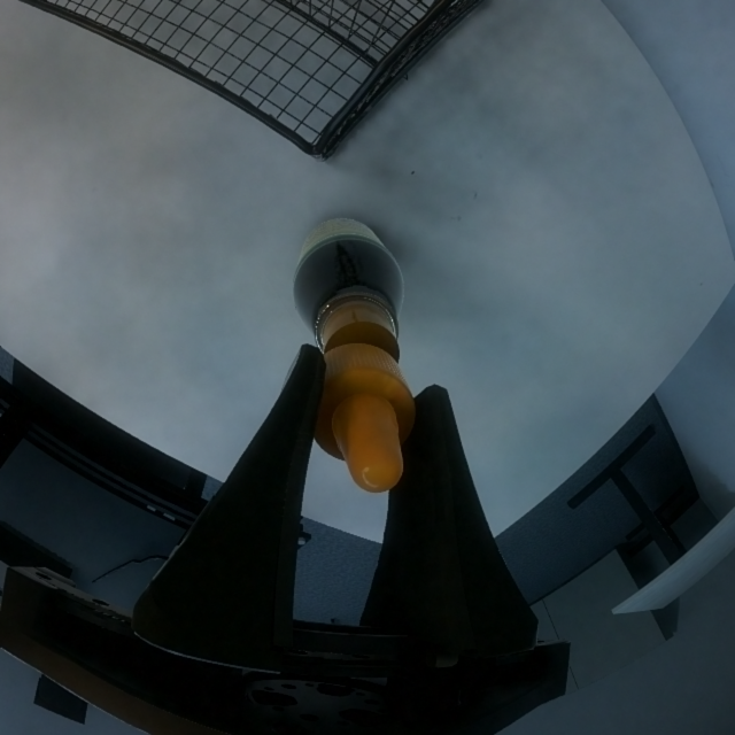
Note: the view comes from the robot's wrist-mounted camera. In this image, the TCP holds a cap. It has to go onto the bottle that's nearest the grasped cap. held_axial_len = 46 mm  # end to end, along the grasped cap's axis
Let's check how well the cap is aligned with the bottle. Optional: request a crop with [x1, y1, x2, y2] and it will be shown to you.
[250, 260, 560, 570]
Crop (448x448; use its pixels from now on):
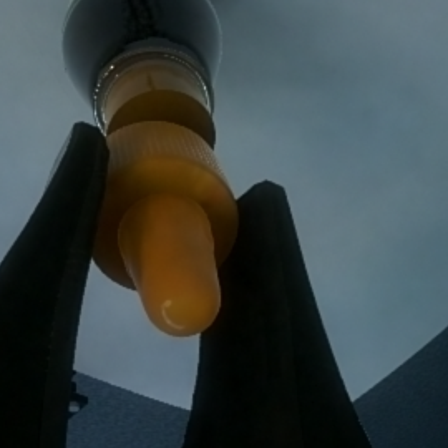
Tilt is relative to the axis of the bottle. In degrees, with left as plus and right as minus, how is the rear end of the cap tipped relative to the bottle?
-3°
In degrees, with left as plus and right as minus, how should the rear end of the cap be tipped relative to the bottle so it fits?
+3°
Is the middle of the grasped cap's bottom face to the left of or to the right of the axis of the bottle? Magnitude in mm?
Left, 3.9 mm
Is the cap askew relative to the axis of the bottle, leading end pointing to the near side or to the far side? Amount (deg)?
Far side, 8°
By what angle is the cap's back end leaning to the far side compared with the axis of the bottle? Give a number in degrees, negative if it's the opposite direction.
-8
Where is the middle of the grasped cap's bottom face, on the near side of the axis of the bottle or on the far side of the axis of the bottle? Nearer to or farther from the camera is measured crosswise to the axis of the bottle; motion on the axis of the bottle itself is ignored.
Far side
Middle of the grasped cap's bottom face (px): [151, 188]
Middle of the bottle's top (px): [161, 140]
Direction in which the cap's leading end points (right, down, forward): [-0.14, -0.36, 0.92]
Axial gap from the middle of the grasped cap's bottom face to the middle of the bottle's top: 8.0 mm
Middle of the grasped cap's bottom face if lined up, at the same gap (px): [164, 158]
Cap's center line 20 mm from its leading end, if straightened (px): [160, 246]
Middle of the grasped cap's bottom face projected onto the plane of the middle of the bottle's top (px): [148, 169]
